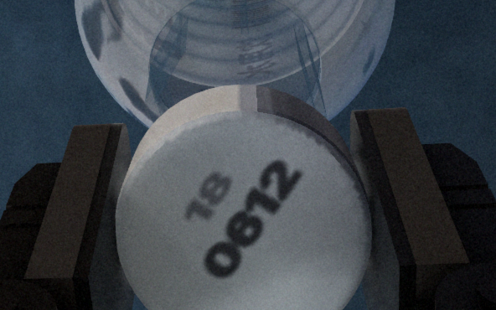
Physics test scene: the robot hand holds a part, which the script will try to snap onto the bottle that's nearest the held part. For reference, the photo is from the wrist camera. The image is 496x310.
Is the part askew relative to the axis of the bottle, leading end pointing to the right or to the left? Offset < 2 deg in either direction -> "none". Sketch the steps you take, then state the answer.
Leading end at (241, 193)
10 mm back along its center line: (241, 219)
If it were straight, that would be at (243, 237)
The difference has a component of 0.9 px to the left
At about 8.12 px/mm, that's 0.9 / 8.12 = 0.1 mm
Its rear end leans asin(0.1 / 10) = 1° that way, so its leading end points to the right
Final answer: none

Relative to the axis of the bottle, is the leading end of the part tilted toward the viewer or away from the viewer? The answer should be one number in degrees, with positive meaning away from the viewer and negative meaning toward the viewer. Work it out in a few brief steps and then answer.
If it were straight, the part would be seen about 33° from end-on
It's seen about 19° from end-on
Its rear end leans 33 - 19 = 14° toward the viewer, so its leading end points away from the viewer
Final answer: +14

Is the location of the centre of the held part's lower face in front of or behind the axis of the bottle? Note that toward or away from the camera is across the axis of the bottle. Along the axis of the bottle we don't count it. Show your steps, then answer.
Leading end at (241, 193), bottle at (235, 110)
Gap along the axis ≈ 9.7 mm
Pushed straight on, it lands at (240, 156)
Its miss has a component of 46.3 px away from the viewer
Scale that way ≈ 6.22 px/mm
Offset = 46.3 / 6.22 = 7.4 mm
Final answer: behind

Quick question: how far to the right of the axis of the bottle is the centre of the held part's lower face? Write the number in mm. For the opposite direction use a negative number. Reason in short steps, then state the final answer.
Leading end at (241, 193), bottle at (235, 110)
Gap along the axis ≈ 9.7 mm
Pushed straight on, it lands at (240, 156)
Its miss has a component of 3.2 px to the right
Scale that way ≈ 7.14 px/mm
Offset = 3.2 / 7.14 = 0.4 mm
Final answer: +0.4
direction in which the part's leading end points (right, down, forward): [0.11, -0.21, 0.97]
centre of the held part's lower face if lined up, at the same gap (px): (236, 145)
